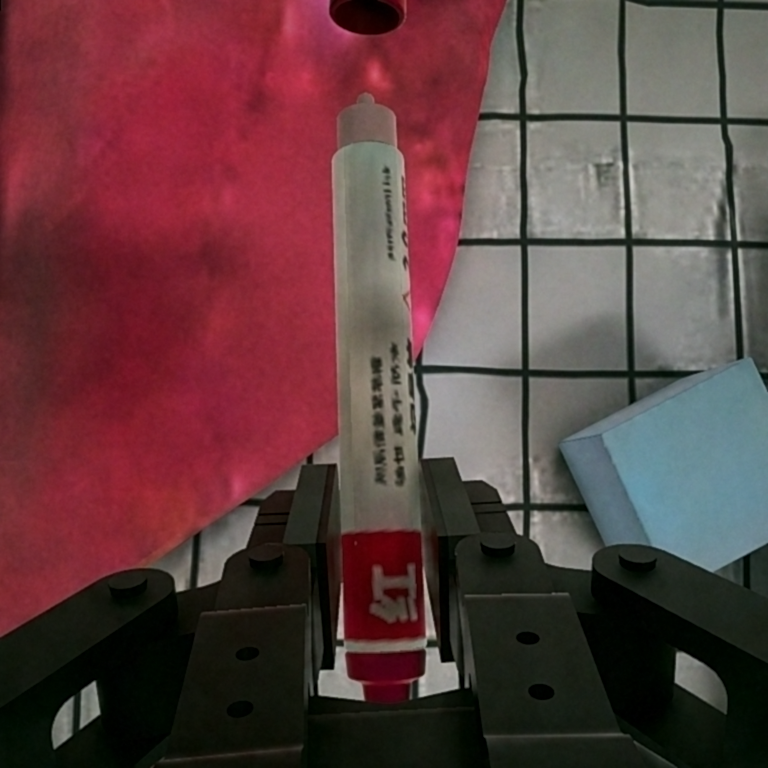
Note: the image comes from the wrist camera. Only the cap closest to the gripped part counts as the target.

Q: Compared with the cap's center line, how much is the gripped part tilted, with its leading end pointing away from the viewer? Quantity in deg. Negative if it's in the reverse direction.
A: 8

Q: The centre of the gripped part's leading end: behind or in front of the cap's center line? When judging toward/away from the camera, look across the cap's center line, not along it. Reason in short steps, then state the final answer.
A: Leading end at (365, 94), cap at (367, 17)
Gap along the axis ≈ 16.0 mm
Pushed straight in, it lands at (369, 22)
Its miss has a component of 5.7 px away from the viewer
Scale that way ≈ 2.49 px/mm
Offset = 5.7 / 2.49 = 2.3 mm
So: behind

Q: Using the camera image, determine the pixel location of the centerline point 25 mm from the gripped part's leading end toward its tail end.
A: (369, 201)

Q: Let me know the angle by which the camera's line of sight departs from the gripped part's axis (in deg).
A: 57 degrees

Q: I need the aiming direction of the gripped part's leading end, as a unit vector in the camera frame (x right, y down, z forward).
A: [-0.04, -0.97, 0.23]

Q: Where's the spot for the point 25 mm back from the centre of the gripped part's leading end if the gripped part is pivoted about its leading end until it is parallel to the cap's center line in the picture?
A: (359, 208)
